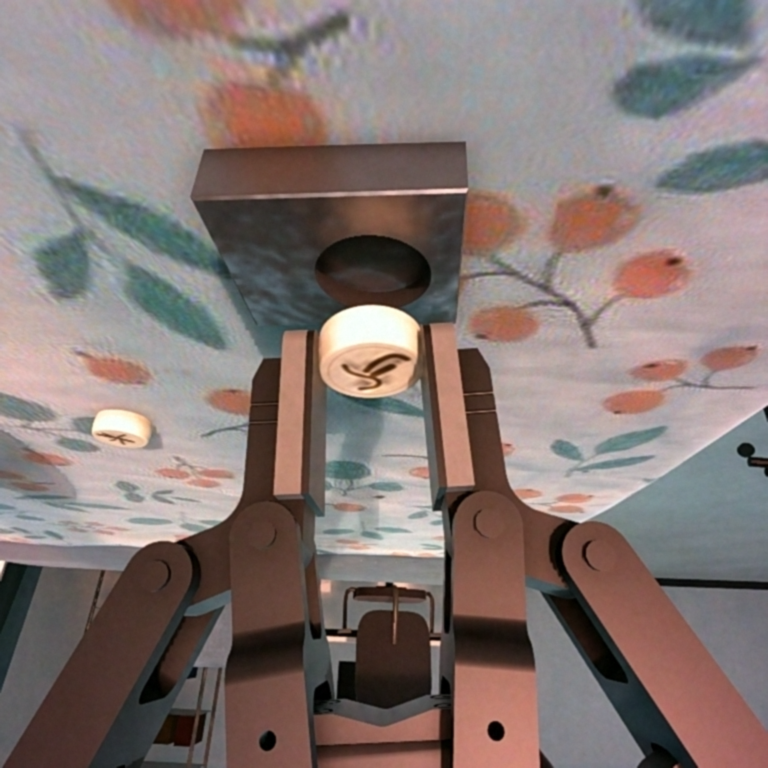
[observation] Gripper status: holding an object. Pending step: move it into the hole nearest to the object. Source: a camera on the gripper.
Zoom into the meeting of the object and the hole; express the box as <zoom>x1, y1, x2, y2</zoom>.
<zoom>240, 210, 450, 420</zoom>
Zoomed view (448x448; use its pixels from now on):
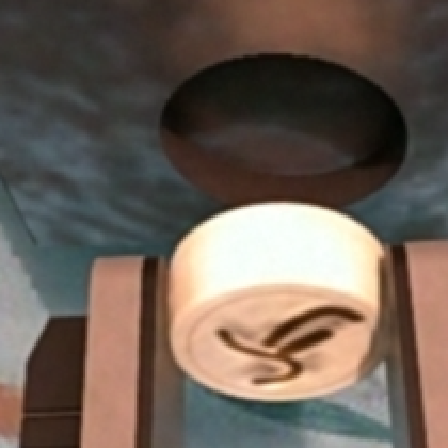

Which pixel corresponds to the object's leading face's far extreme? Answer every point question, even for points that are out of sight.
(275, 332)

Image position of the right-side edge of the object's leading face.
(387, 271)

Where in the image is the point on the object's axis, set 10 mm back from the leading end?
(281, 345)

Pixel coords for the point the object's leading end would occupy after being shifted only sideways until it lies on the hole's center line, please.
(278, 234)

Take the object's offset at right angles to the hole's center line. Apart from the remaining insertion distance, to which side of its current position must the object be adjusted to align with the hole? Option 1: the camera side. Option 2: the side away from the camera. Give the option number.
1

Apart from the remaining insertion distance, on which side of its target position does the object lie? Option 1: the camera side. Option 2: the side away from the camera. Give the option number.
2

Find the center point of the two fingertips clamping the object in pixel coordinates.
(281, 346)

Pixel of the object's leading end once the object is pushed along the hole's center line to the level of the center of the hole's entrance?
(284, 182)

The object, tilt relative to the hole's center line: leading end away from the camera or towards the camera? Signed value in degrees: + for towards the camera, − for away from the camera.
-5

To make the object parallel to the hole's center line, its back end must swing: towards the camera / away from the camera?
Away

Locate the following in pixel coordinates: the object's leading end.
(278, 271)

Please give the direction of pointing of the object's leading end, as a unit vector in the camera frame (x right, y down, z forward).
[-0.04, -0.85, 0.53]

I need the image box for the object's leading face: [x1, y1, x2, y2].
[168, 199, 387, 332]

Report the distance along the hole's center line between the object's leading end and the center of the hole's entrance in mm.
12.4 mm

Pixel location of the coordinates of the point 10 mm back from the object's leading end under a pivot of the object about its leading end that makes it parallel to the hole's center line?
(274, 349)

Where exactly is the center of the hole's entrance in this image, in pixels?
(283, 142)
